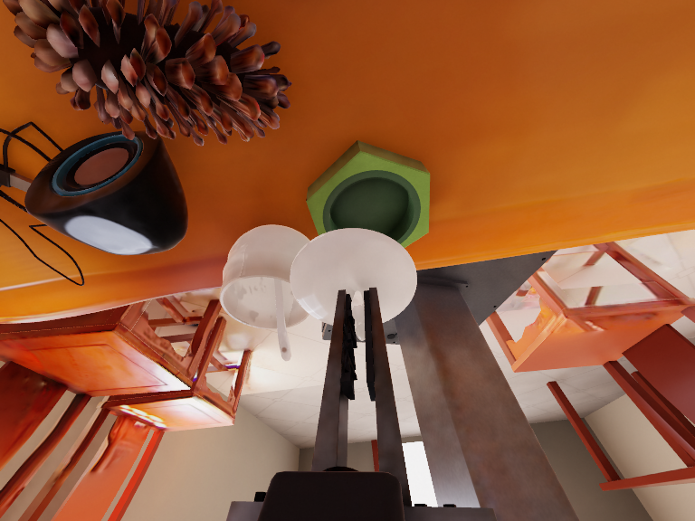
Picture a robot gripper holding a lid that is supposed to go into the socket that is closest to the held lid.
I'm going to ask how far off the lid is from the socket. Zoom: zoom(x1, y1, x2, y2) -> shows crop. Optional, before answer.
zoom(190, 140, 500, 450)
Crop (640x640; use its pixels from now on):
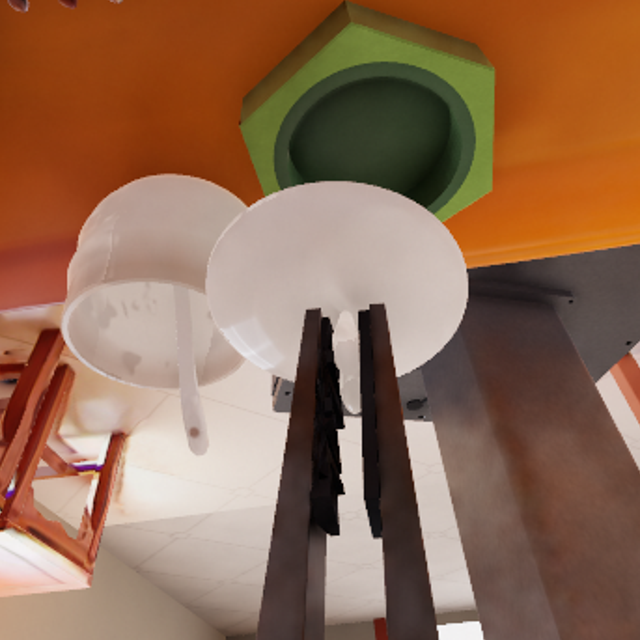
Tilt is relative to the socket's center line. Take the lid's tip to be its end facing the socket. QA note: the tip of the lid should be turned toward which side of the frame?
Left
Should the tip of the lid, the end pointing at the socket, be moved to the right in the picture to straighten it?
No
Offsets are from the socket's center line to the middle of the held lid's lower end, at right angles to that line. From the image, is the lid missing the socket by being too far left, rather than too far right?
Yes
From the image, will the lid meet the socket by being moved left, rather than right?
No
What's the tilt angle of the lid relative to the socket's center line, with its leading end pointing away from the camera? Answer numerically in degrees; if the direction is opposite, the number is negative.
9
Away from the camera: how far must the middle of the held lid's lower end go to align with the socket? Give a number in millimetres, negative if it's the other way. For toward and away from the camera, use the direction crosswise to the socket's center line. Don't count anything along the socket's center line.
14
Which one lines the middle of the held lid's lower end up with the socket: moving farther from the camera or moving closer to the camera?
Farther
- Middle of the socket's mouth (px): (374, 161)
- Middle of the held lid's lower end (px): (335, 294)
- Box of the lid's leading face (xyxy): [207, 179, 466, 379]
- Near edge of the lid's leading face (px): (311, 180)
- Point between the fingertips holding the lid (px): (349, 334)
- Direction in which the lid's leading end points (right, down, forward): [0.03, -0.57, 0.82]
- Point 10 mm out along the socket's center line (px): (377, 174)
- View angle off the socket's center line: 34 deg
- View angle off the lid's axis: 40 deg
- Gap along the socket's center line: 86 mm
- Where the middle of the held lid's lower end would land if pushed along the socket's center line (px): (320, 142)
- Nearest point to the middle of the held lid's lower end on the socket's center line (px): (411, 313)
